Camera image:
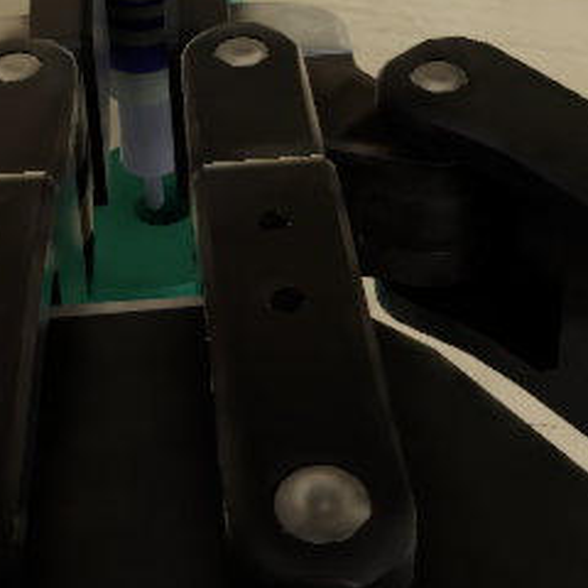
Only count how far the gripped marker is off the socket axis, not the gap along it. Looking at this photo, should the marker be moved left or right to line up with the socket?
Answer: It should be moved right.
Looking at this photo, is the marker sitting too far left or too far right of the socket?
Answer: It's sitting too far left.
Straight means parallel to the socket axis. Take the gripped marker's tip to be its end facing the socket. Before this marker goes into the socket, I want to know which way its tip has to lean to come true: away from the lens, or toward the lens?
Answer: Toward the lens
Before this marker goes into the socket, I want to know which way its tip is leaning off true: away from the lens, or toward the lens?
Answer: Away from the lens
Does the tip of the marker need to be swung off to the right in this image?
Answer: Yes.
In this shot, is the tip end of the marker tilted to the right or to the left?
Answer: It's tilted to the left.
